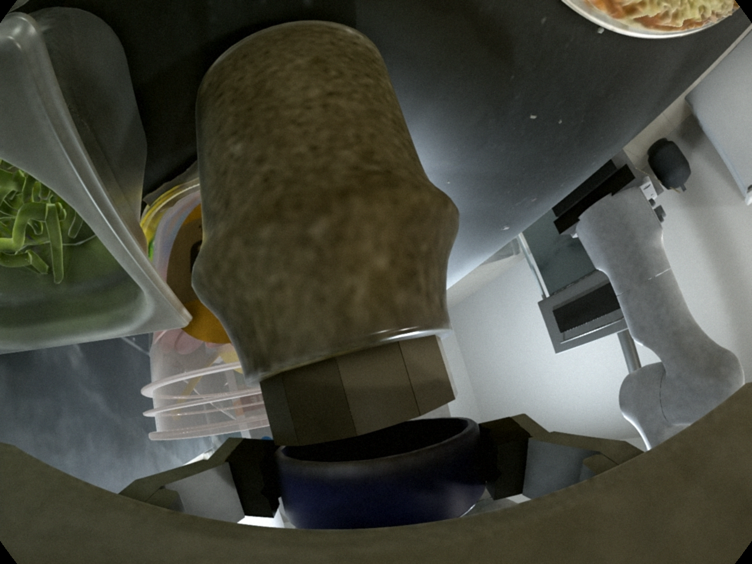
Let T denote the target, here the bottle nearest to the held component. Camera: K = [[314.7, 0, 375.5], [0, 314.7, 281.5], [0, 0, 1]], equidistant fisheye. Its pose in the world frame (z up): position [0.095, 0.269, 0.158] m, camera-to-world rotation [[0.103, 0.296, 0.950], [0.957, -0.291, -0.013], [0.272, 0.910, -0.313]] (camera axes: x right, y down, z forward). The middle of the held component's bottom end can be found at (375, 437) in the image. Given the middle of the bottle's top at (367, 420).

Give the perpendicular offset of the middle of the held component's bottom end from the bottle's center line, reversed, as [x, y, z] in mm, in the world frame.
[-3.5, -0.1, 0.0]
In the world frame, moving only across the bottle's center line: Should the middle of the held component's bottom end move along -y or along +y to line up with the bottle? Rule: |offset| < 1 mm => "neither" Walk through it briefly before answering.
Move right ≈ -0.7 mm, along [0.16, 0.99, 0.00]
Move farther from the camera ≈ -3.5 mm, along [0.99, -0.16, 0.00]
y: -0.7 × 0.99 + -3.5 × -0.16 = -0.1 mm
Answer: neither
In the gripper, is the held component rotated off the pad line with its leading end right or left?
Left
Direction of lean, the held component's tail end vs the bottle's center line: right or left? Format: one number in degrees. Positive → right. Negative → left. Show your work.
Leading end at (375, 437)
20 mm back along its center line: (386, 501)
If it were straight, that would be at (394, 499)
The difference has a component of 8.4 px left
At about 3.52 px/mm, that's 8.4 / 3.52 = 2.4 mm
Its tail end leans asin(2.4 / 20) = 7° that way, so its leading end points right
Answer: -7
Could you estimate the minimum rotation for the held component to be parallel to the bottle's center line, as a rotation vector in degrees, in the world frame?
[-7, 0, 0]
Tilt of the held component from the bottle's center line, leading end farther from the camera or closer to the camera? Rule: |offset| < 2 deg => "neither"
neither
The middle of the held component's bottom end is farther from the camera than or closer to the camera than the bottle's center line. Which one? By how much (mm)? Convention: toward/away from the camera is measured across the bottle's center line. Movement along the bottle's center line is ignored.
Hard to tell from this view: somewhere between 3.0 mm closer and 9.0 mm farther. A closer look or another angle would help.
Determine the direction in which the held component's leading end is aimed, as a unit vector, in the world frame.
[0.00, 0.12, -0.99]
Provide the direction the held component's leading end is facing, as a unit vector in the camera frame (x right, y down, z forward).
[-0.15, -0.94, 0.31]
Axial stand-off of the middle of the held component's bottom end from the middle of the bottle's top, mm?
5.7 mm
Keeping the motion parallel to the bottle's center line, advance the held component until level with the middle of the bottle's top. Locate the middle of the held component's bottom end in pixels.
(369, 418)
